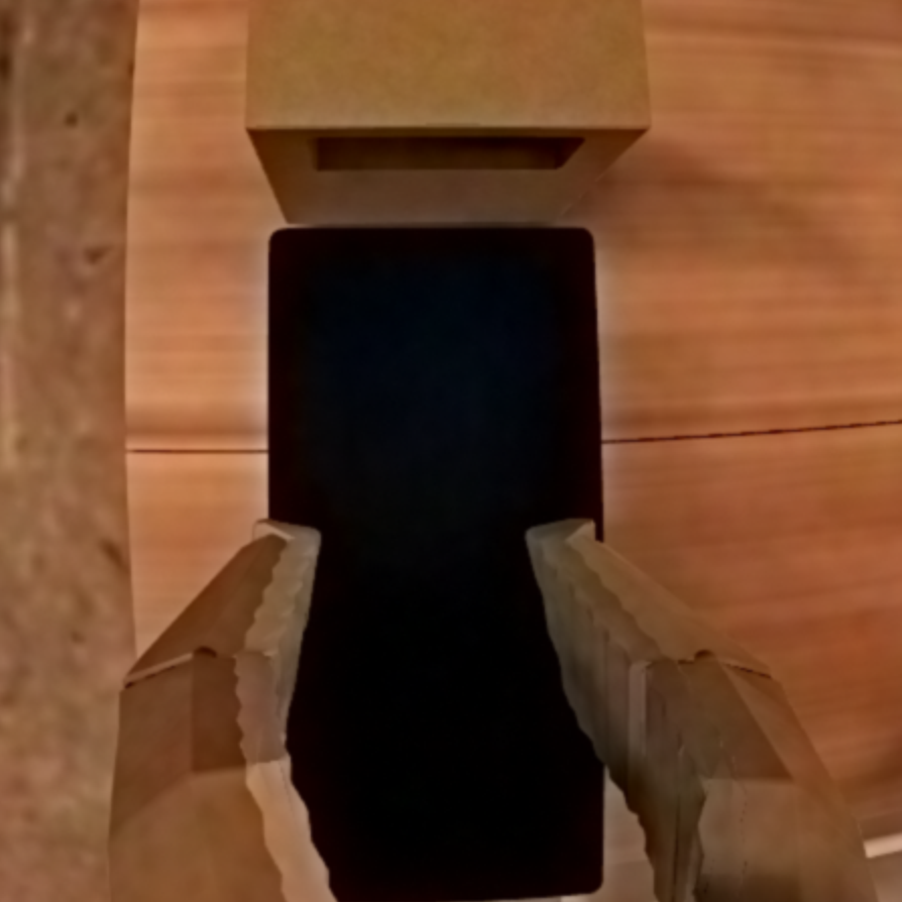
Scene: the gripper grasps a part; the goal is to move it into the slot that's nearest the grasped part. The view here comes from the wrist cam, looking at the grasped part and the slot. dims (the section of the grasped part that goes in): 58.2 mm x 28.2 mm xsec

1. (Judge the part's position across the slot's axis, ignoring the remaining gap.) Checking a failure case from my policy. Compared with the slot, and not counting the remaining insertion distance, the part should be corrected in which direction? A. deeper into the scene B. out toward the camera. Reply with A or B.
A

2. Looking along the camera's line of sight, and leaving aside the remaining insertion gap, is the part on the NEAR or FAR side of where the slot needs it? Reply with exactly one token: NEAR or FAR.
NEAR

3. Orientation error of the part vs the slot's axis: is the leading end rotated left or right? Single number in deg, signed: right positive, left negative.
0.5

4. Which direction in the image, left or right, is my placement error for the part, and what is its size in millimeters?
Left, 3 mm

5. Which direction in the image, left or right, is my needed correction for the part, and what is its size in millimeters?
Right, 3 mm
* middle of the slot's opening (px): (443, 154)
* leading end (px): (429, 238)
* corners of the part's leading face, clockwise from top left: (269, 225), (593, 224), (565, 249), (285, 251)
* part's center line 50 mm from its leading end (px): (433, 506)
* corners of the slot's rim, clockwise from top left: (306, 137), (587, 136), (560, 169), (313, 170)
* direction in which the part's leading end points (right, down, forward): [-0.02, -0.99, 0.14]
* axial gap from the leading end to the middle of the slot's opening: 24 mm
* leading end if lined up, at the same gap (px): (445, 260)
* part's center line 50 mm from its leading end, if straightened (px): (435, 506)
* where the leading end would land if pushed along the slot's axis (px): (426, 116)
